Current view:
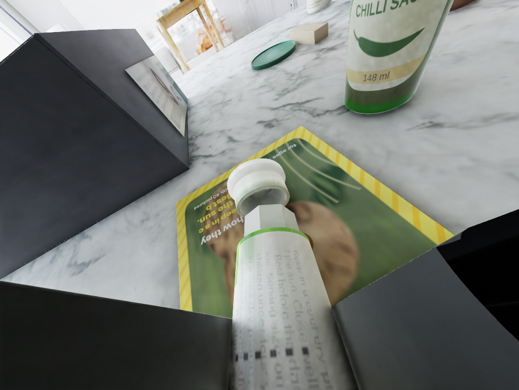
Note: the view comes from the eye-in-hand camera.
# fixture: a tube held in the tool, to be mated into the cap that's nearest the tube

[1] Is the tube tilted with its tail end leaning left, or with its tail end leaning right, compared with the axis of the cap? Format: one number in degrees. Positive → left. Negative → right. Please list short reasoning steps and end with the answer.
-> Leading end at [269, 221]
30 mm back along its center line: [278, 295]
If it were straight, that would be at [294, 295]
The difference has a component of 14.0 px left
At about 2.99 px/mm, that's 14.0 / 2.99 = 4.7 mm
Its tail end leans asin(4.7 / 30) = 9° that way, so its leading end points right
=> 9
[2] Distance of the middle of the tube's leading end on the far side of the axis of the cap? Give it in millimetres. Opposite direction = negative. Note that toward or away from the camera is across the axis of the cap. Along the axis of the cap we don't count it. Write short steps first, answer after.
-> Leading end at [269, 221], cap at [264, 204]
Gap along the axis ≈ 11.3 mm
Pushed straight in, it lands at [262, 202]
Its miss has a component of 2.6 px to the near side
Scale that way ≈ 1.05 px/mm
Offset = 2.6 / 1.05 = 2.5 mm
=> -2.5
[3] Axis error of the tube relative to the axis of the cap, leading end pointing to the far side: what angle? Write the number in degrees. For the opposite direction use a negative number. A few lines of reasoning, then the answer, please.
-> If it were straight, the tube would be seen about 64° from end-on
It's seen about 51° from end-on
Its tail end leans 64 - 51 = 13° to the near side, so its leading end points to the far side
=> 13
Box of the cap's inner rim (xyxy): [240, 188, 286, 217]
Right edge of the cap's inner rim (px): [286, 196]
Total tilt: 16°
